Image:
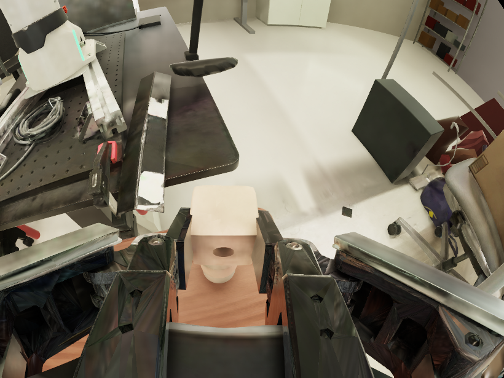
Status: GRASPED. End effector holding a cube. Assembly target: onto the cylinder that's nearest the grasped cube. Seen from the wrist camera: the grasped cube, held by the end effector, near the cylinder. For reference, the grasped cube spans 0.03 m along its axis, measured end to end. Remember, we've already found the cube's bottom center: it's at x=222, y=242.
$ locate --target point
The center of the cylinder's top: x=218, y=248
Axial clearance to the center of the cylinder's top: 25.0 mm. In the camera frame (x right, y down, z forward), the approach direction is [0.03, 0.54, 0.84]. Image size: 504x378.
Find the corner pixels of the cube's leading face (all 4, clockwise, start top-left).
x=197, y=220, x=249, y=221, x=252, y=265, x=193, y=265
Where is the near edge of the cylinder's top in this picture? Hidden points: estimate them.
x=218, y=270
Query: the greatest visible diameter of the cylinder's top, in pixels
45
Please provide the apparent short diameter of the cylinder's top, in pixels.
42
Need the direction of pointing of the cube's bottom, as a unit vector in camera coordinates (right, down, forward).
[0.01, 0.67, 0.75]
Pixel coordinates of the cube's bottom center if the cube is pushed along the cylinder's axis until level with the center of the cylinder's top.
x=222, y=255
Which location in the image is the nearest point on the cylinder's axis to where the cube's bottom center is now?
x=217, y=233
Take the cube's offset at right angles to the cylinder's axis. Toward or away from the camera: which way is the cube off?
Toward the camera
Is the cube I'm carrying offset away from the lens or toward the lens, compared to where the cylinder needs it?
It's offset toward the lens.
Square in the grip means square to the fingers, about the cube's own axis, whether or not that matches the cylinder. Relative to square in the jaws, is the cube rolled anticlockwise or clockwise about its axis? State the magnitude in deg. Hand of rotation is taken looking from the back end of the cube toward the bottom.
1 degree anticlockwise
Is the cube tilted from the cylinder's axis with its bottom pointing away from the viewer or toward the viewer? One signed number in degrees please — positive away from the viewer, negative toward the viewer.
-9
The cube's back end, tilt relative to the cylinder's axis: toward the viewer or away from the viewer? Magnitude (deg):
9 degrees away
